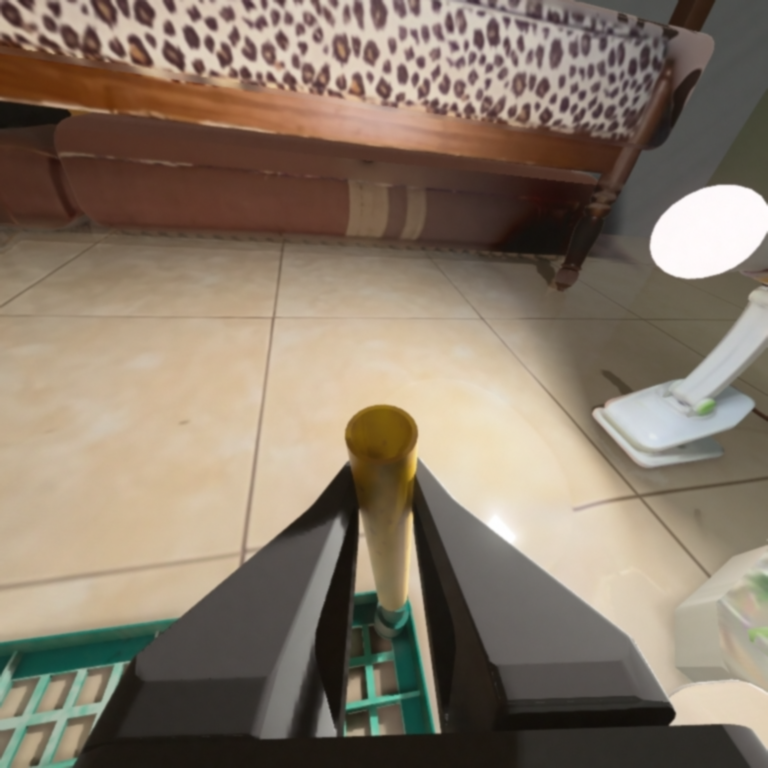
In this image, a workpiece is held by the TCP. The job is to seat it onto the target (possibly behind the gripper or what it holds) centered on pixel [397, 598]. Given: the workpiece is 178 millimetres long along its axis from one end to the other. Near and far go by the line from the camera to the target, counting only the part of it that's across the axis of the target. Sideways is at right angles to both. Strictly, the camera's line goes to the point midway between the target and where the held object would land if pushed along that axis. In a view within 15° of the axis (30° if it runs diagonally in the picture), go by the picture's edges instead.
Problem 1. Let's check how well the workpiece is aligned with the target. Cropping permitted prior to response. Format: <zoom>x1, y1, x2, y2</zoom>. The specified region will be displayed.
<zoom>340, 540, 440, 640</zoom>
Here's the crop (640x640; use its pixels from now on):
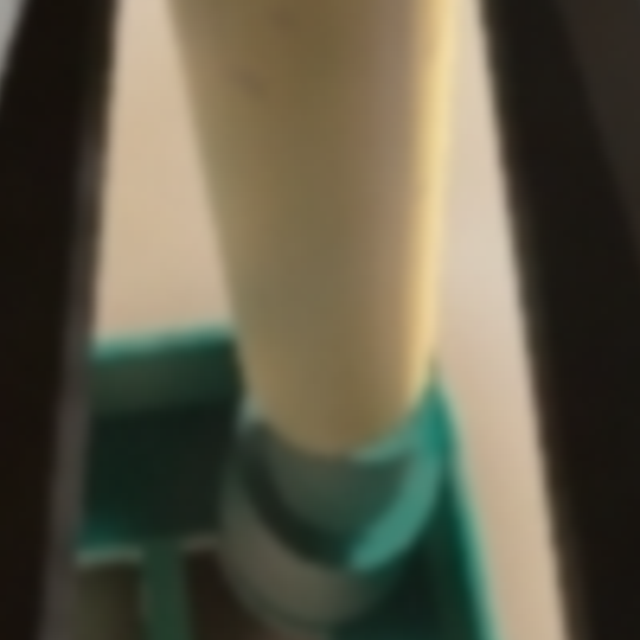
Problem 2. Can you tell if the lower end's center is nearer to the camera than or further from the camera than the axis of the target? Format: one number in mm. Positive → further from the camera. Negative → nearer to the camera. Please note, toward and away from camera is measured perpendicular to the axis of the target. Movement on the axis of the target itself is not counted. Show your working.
Lower end at (335, 341), target at (365, 375)
Gap along the axis ≈ 9.4 mm
Pushed straight on, it lands at (323, 374)
Its miss has a component of 19.4 px nearer to the camera
Scale that way ≈ 10.4 px/mm
Offset = 19.4 / 10.4 = 1.9 mm
Answer: -1.9
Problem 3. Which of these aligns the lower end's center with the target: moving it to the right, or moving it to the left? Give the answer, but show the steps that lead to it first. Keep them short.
Lower end at (335, 341), target at (365, 375)
Gap along the axis ≈ 9.4 mm
Pushed straight on, it lands at (323, 374)
Its miss has a component of 40.0 px to the left
Scale that way ≈ 9.87 px/mm
Offset = 40.0 / 9.87 = 4.1 mm
Answer: right
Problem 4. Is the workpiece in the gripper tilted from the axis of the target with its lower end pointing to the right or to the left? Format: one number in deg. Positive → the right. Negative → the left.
5
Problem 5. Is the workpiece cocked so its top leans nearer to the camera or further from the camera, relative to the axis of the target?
nearer
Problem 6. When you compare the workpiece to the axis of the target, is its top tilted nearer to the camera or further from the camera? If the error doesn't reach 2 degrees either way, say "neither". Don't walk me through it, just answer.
nearer
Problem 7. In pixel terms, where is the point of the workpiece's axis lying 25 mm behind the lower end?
(330, 277)
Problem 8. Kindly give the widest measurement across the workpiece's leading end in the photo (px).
222 px
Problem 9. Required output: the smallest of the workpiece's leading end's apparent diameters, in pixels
190 px
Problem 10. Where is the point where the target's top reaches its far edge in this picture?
(391, 300)
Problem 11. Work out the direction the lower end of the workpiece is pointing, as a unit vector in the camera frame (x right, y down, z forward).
[0.03, 0.70, 0.71]
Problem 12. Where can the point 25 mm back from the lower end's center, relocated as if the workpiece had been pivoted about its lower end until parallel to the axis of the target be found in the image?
(368, 244)
